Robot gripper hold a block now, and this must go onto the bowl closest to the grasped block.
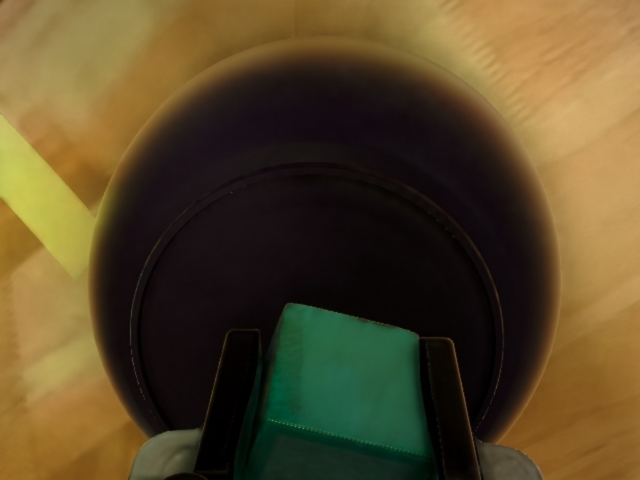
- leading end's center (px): [338, 351]
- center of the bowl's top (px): [314, 349]
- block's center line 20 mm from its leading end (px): [335, 420]
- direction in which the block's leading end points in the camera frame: [0.06, -0.57, 0.82]
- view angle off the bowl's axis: 26.8°
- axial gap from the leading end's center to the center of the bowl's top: 24 mm
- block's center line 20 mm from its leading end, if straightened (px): [336, 396]
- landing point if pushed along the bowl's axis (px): [340, 312]
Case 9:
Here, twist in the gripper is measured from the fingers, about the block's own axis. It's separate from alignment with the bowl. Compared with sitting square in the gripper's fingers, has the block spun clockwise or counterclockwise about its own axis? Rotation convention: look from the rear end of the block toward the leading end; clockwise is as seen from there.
clockwise
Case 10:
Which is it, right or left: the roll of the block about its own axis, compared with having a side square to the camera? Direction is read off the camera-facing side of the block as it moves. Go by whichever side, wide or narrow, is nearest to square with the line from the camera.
right
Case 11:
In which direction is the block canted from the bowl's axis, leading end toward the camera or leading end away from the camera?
toward
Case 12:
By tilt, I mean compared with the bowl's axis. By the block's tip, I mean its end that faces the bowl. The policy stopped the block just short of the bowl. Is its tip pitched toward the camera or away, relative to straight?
Its tip is pitched toward the camera.
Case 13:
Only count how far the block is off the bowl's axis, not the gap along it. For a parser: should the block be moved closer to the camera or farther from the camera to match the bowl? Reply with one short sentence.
It should be moved farther from the camera.
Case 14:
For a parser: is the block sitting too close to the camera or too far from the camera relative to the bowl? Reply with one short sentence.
It is too close to the camera.
